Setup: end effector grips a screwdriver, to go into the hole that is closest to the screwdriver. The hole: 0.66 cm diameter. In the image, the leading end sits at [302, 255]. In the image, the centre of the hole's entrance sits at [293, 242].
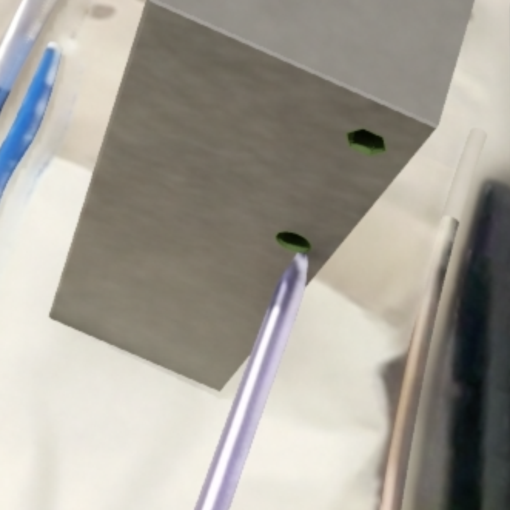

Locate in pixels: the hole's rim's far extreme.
[290, 250]
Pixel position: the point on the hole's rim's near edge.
[296, 233]
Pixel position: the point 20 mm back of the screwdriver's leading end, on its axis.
[268, 350]
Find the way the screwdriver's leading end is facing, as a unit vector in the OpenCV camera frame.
[0.33, -0.78, 0.53]
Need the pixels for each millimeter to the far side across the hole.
2.6
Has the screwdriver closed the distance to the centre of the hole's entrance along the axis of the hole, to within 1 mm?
Yes
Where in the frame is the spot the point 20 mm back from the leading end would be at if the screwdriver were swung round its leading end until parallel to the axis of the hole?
[269, 350]
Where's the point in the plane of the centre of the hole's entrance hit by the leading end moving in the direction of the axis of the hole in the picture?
[302, 255]
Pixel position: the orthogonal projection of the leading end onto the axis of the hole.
[293, 242]
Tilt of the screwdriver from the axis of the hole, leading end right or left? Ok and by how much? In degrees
Right, 1°
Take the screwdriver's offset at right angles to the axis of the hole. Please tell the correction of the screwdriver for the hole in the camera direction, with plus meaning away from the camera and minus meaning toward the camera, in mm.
-3.7 mm
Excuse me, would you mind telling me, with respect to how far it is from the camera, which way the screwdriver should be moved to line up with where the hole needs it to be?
Nearer the camera
